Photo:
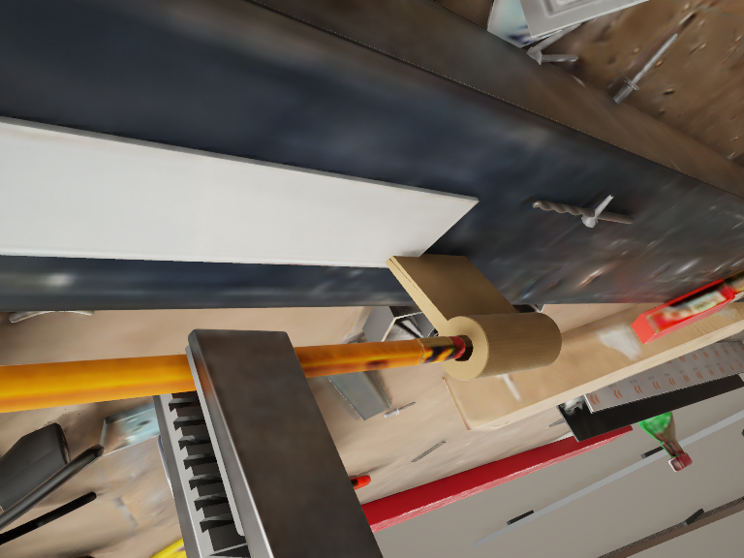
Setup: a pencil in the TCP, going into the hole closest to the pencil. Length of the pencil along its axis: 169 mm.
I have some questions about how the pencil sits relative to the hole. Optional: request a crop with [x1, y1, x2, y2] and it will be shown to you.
[410, 300, 520, 410]
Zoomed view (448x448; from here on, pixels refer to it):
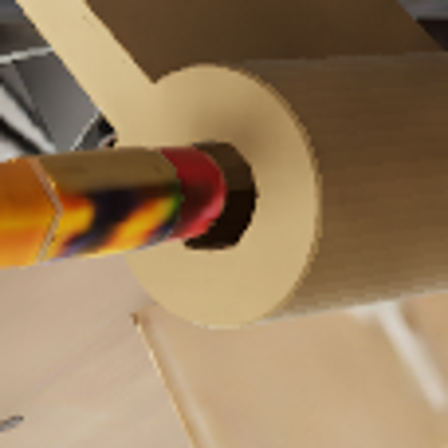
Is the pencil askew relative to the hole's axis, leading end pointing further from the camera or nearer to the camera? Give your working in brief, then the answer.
If it were straight, the pencil would be seen about 38° from end-on
It's seen about 33° from end-on
Its rear end leans 38 - 33 = 5° nearer to the camera, so its leading end points further from the camera
Final answer: Further
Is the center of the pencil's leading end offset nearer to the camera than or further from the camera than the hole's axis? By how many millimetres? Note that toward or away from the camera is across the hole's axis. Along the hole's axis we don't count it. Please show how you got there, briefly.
Leading end at (194, 192), hole at (209, 196)
Gap along the axis ≈ 2.8 mm
Pushed straight in, it lands at (216, 189)
Its miss has a component of 7.8 px nearer to the camera
Scale that way ≈ 10.07 px/mm
Offset = 7.8 / 10.07 = 0.8 mm
Final answer: Nearer, 0.8 mm
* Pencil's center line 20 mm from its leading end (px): (42, 206)
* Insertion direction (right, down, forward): [0.71, 0.01, 0.71]
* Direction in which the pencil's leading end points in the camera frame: [0.65, 0.03, 0.76]
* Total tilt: 4°
